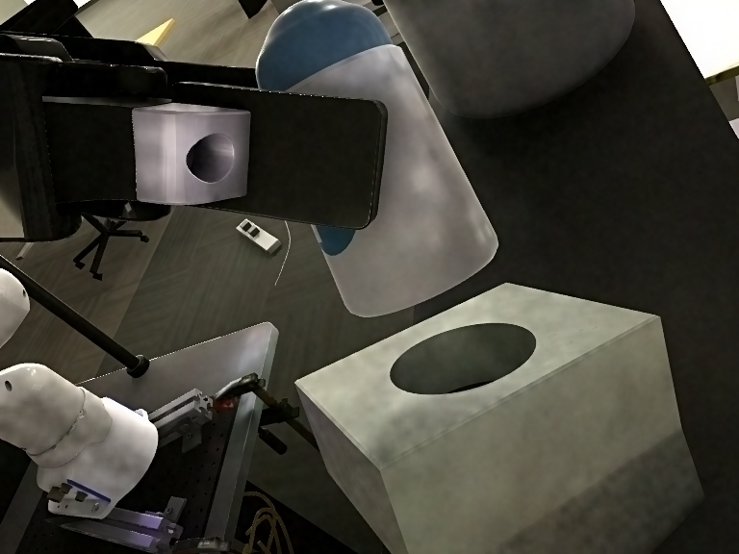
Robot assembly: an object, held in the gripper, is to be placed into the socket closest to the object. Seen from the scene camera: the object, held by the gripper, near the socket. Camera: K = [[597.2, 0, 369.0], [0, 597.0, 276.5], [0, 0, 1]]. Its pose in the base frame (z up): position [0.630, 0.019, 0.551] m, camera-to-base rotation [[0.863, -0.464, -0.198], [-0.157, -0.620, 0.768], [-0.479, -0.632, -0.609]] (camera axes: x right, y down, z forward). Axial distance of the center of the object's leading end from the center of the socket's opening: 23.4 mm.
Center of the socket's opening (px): (461, 355)
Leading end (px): (425, 282)

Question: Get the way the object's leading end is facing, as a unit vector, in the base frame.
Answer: [-0.08, -0.48, -0.87]

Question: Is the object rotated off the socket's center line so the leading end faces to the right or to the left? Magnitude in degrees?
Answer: Right, 8°

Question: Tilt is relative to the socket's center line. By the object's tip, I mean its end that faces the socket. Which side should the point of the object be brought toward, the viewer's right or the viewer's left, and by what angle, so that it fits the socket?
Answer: The viewer's left, 8°
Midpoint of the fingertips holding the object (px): (398, 153)

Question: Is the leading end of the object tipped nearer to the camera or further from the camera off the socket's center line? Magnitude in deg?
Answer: Nearer, 4°

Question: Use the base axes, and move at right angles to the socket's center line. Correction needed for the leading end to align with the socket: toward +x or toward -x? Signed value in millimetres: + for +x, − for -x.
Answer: 2.4
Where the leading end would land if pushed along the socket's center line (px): (454, 378)

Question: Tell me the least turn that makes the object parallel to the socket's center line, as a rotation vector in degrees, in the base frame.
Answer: [3, 7, -4]

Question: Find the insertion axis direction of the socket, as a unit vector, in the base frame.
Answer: [-0.22, -0.43, -0.88]

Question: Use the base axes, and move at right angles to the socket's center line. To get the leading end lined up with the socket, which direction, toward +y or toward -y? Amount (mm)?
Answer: +y, 9.7 mm

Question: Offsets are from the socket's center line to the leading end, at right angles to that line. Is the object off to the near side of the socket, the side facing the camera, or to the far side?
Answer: near

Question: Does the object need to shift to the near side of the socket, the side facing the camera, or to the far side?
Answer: far
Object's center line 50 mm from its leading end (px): (321, 58)
